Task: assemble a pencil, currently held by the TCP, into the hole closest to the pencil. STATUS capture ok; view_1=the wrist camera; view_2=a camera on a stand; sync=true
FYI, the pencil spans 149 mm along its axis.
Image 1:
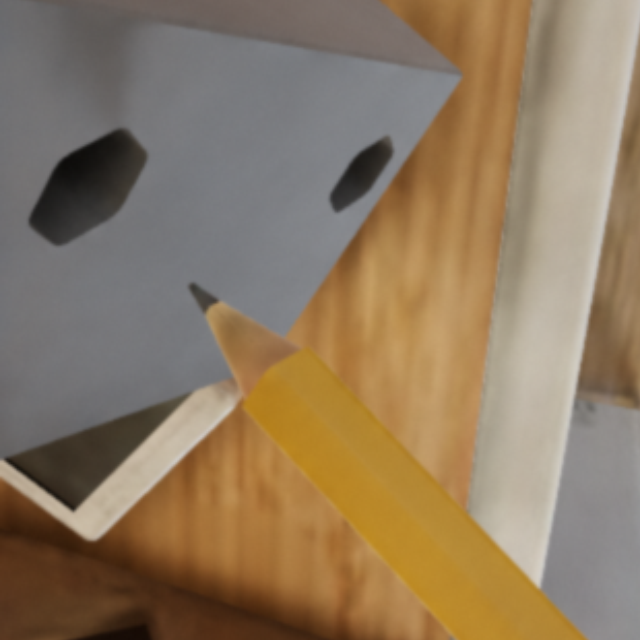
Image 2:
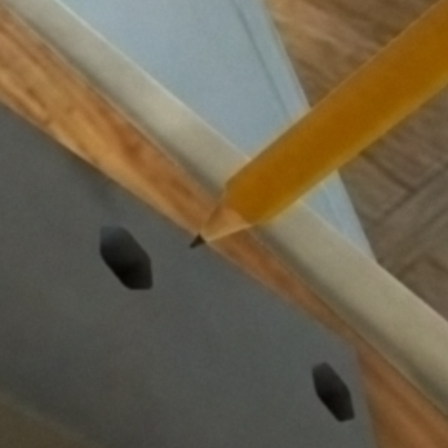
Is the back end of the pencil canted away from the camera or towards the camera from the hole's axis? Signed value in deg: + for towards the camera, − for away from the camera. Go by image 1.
+7
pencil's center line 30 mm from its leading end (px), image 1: (430, 542)
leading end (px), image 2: (190, 247)
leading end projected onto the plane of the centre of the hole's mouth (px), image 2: (142, 278)
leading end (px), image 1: (190, 284)
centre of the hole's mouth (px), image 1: (90, 188)
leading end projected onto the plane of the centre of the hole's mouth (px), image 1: (104, 208)
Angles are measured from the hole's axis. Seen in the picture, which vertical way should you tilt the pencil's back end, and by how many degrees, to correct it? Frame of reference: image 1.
Up, 5°
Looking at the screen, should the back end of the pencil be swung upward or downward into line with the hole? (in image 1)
upward
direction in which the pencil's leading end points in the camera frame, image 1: [-0.68, -0.71, 0.17]
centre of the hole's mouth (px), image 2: (126, 257)
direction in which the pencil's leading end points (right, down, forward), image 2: [-0.53, 0.54, 0.66]
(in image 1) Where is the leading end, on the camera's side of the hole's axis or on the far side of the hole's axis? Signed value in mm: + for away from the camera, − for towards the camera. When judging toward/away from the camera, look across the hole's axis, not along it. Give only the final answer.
+4
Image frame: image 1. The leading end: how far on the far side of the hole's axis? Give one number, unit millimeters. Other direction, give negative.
+4
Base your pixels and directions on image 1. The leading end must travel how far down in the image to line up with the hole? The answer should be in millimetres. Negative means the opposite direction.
0
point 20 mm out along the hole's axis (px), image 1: (273, 351)
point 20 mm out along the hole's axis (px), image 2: (228, 189)
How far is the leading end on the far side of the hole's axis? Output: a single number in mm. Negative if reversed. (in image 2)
0
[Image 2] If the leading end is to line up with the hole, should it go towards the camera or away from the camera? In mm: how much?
0 mm
